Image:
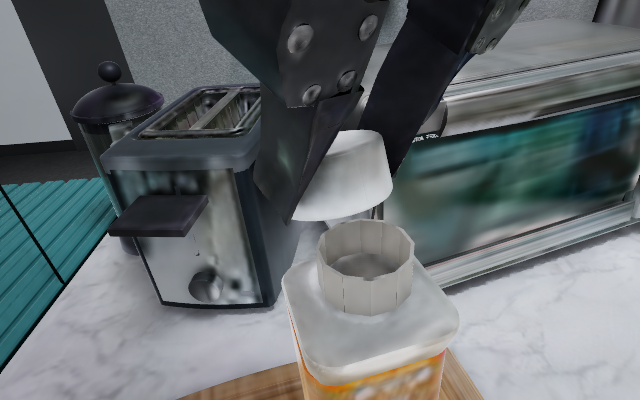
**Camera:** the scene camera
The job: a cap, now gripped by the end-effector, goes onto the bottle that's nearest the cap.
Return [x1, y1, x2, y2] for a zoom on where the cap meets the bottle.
[250, 90, 500, 340]
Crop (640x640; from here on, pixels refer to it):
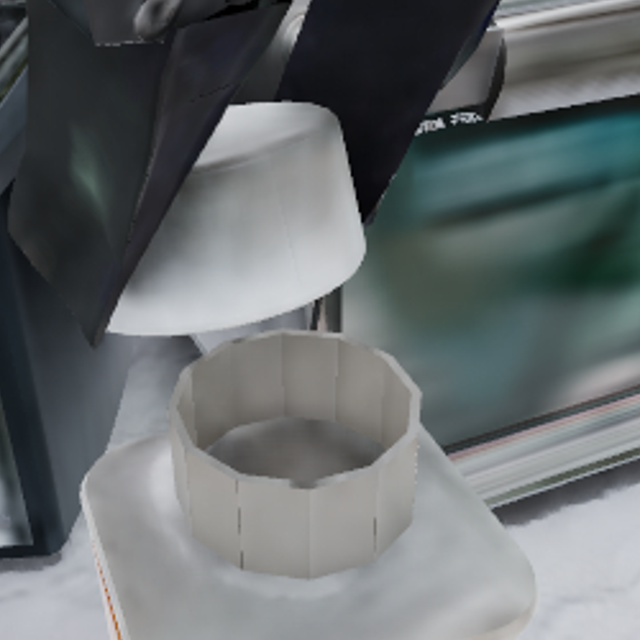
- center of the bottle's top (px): [293, 400]
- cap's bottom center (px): [217, 277]
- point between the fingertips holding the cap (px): [186, 247]
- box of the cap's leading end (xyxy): [72, 227, 366, 341]
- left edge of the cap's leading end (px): [73, 302]
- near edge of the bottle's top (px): [301, 490]
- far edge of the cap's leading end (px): [223, 232]
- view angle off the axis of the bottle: 51°
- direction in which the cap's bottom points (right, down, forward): [0.20, 0.92, 0.32]
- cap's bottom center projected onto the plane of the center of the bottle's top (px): [223, 379]
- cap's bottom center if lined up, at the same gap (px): [291, 295]
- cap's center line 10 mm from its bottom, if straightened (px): [213, 215]
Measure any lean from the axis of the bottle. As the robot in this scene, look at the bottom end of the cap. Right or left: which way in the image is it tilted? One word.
right
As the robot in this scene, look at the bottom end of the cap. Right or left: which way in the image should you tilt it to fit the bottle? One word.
left
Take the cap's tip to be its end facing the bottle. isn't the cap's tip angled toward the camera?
yes
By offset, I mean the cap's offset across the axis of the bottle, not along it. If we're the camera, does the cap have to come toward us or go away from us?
toward us
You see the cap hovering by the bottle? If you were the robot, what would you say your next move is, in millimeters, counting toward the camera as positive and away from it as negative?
+6 mm
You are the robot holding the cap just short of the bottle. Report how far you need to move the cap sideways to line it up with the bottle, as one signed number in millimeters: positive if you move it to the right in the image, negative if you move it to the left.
+10 mm
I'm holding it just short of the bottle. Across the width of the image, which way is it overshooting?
To the left.
